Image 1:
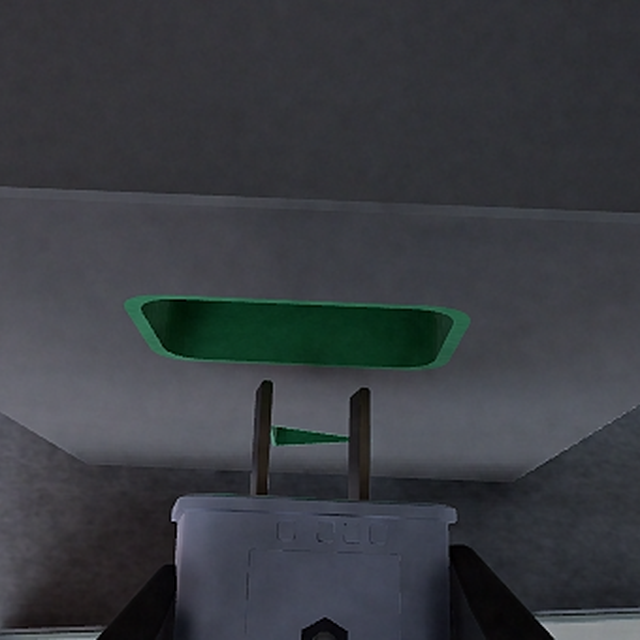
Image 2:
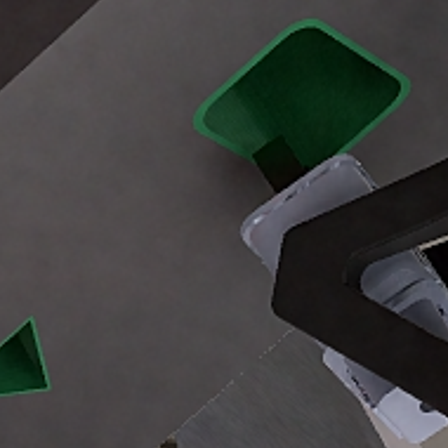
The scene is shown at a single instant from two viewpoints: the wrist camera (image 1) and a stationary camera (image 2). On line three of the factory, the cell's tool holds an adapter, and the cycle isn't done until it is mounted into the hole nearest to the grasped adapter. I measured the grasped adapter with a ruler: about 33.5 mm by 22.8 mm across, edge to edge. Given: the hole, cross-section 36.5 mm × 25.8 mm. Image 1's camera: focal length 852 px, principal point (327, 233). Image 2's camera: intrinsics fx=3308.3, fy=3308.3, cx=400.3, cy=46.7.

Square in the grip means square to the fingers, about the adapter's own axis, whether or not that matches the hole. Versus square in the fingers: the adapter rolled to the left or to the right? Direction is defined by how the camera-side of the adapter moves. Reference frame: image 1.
right
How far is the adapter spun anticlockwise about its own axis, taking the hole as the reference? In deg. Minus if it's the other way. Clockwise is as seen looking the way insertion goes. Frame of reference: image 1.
-11
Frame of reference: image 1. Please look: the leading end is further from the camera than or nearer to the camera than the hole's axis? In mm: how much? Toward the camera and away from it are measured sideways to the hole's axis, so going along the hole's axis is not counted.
10 mm further
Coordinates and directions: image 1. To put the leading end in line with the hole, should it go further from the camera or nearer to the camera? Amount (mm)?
10 mm nearer
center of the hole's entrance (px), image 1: (298, 337)
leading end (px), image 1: (312, 388)
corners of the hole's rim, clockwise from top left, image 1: (132, 297), (460, 310), (431, 368), (169, 357)
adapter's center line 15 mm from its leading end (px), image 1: (309, 505)
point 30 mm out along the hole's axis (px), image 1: (284, 597)
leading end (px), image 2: (280, 160)
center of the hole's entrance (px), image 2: (304, 103)
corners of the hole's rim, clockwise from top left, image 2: (192, 120), (305, 19), (410, 87), (302, 183)
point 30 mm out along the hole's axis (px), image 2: (387, 229)
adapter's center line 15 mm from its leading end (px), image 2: (321, 223)
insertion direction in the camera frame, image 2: [-0.48, -0.68, 0.55]
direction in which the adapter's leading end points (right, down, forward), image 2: [-0.49, -0.69, 0.54]
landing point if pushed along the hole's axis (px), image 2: (268, 143)
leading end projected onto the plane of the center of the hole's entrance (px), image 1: (314, 357)
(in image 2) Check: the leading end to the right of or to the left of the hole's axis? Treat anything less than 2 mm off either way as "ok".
left
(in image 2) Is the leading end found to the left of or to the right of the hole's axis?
left
